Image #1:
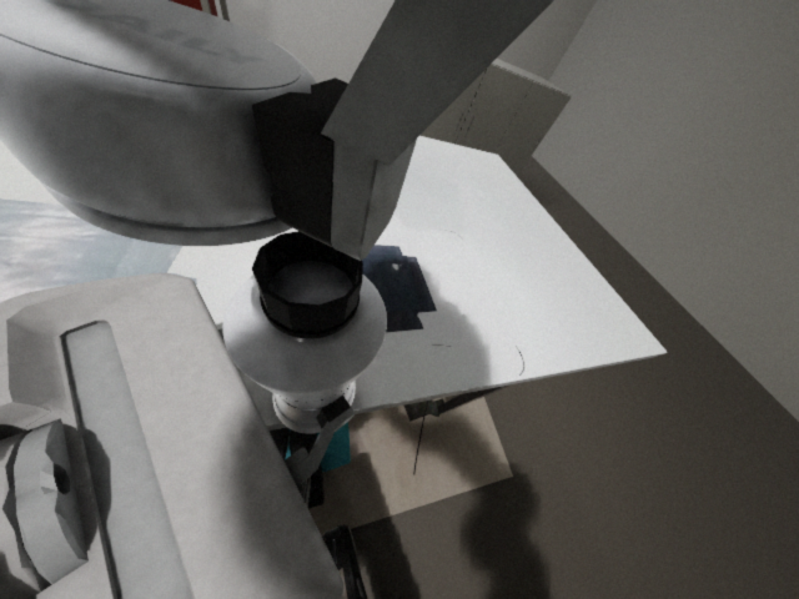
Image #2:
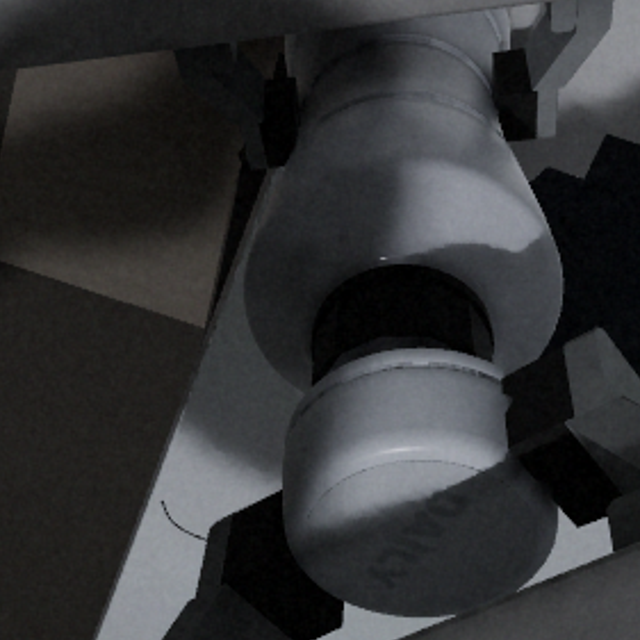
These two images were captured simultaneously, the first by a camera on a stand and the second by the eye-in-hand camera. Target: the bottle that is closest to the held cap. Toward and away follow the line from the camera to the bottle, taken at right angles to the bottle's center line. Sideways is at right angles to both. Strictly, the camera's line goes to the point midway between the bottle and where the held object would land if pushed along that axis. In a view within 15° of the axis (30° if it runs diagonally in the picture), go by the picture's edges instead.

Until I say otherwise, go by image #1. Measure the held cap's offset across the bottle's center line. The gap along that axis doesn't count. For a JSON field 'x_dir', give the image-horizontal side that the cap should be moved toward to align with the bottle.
right
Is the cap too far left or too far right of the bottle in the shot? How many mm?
Left, 17.8 mm
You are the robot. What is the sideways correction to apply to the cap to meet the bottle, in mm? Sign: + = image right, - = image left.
+17.8 mm
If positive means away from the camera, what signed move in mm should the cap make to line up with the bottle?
+2.4 mm
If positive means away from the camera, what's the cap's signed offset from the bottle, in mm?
-2.4 mm
